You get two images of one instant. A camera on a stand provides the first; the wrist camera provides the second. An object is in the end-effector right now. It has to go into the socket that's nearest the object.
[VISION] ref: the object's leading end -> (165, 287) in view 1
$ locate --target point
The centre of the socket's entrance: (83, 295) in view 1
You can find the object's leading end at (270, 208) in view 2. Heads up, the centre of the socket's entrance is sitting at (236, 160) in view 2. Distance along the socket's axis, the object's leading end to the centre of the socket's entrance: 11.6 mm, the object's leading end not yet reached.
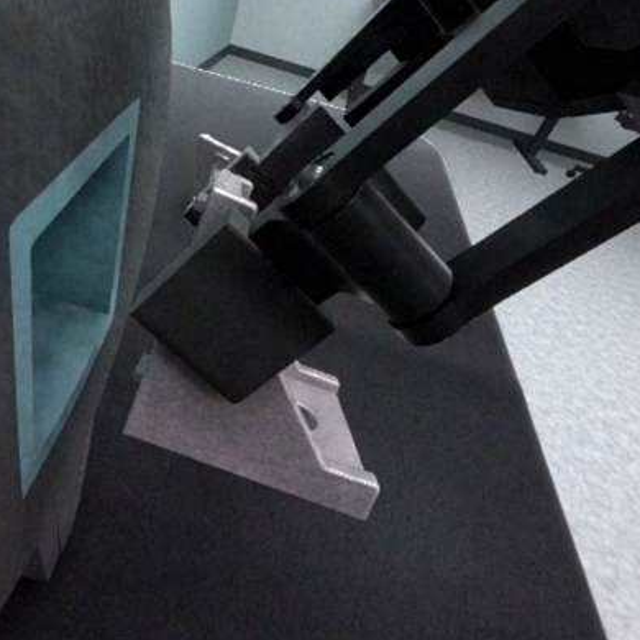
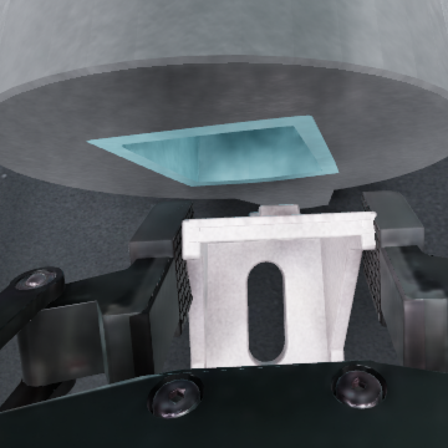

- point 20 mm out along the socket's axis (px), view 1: (205, 328)
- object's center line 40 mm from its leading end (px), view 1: (379, 365)
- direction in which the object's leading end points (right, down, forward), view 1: [-0.94, -0.35, -0.05]
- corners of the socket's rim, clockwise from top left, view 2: (117, 144), (293, 125), (325, 172), (200, 183)
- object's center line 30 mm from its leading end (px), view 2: (275, 361)
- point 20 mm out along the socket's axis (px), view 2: (237, 251)
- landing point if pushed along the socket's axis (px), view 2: (268, 157)
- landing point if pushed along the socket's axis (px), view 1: (99, 269)
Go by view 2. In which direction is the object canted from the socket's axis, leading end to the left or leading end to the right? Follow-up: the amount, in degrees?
0°
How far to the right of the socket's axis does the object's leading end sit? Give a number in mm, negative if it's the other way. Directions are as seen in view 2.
7.3
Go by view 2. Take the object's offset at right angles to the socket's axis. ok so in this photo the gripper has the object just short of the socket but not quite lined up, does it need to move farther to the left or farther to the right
farther to the left
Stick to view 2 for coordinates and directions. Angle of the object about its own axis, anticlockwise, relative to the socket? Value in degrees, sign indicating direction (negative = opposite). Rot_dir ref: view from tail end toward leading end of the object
-20
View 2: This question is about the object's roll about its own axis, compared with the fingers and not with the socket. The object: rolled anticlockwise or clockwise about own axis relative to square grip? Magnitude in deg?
clockwise, 9°
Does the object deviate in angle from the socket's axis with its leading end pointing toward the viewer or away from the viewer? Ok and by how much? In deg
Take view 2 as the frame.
toward, 6°
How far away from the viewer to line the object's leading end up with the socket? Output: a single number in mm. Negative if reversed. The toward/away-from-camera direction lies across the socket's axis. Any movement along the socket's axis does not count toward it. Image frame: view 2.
2.0
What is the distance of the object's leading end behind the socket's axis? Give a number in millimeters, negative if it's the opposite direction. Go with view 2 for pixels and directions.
-2.0
